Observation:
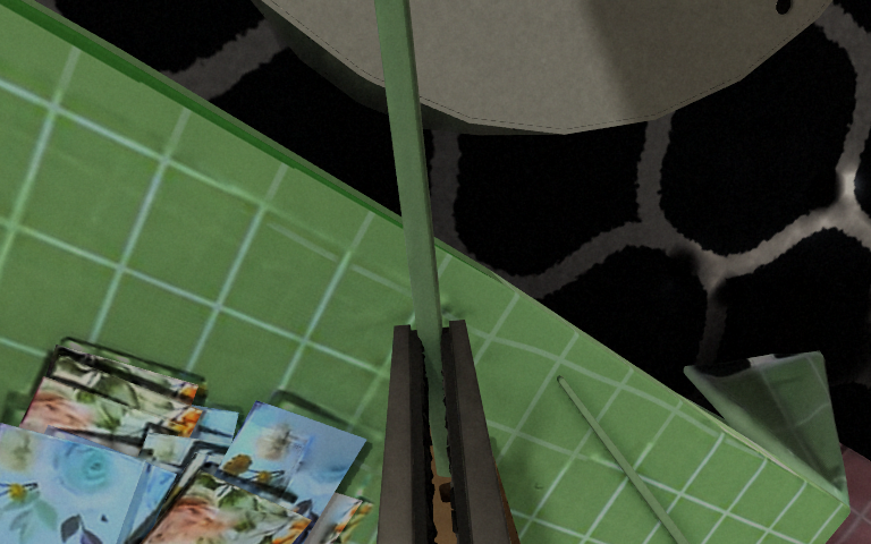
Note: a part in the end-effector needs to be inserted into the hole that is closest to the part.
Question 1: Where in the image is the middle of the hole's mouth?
x=449, y=491

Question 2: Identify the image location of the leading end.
x=446, y=469

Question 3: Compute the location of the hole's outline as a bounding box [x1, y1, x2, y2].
[439, 481, 460, 502]

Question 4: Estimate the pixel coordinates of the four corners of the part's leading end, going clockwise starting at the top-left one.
x=438, y=460, x=456, y=463, x=454, y=479, x=436, y=476

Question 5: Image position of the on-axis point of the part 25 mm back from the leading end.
x=442, y=437

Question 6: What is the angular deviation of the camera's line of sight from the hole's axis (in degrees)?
19°

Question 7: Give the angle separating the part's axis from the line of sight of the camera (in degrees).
23°

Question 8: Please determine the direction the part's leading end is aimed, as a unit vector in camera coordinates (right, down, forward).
[0.06, 0.71, 0.70]

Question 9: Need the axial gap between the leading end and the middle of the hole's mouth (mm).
31.2 mm

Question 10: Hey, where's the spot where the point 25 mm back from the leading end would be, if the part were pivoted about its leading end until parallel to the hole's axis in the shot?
x=443, y=440

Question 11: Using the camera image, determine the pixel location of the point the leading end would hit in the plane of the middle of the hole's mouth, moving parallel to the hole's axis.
x=448, y=499

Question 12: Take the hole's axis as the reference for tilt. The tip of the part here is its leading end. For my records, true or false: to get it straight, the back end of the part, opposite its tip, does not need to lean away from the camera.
True

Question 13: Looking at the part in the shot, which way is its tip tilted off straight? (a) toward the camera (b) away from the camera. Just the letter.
a

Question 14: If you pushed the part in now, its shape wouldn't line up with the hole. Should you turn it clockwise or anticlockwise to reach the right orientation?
Turn it anticlockwise.

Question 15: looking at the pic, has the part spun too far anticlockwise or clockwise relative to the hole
clockwise

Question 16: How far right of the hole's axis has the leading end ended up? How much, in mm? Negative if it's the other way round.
-0.6

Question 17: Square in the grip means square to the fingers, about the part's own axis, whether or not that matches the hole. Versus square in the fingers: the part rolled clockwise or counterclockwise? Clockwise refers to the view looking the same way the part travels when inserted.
clockwise

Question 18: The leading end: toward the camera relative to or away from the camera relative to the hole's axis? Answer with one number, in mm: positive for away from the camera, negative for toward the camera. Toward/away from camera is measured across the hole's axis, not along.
-2.8

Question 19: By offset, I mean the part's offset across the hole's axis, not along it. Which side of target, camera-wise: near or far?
Near.
